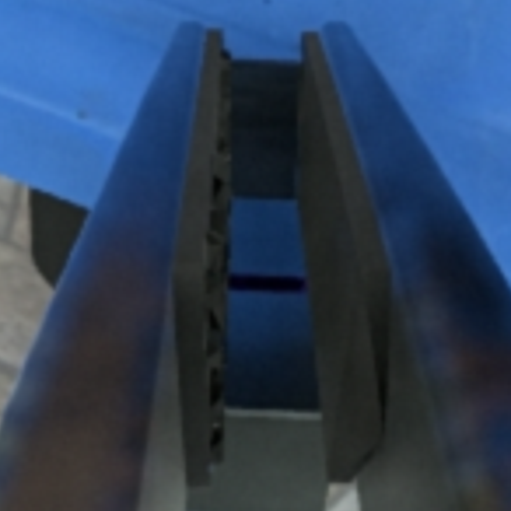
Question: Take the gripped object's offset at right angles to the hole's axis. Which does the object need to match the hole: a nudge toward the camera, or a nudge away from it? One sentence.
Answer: It needs a nudge toward the camera.
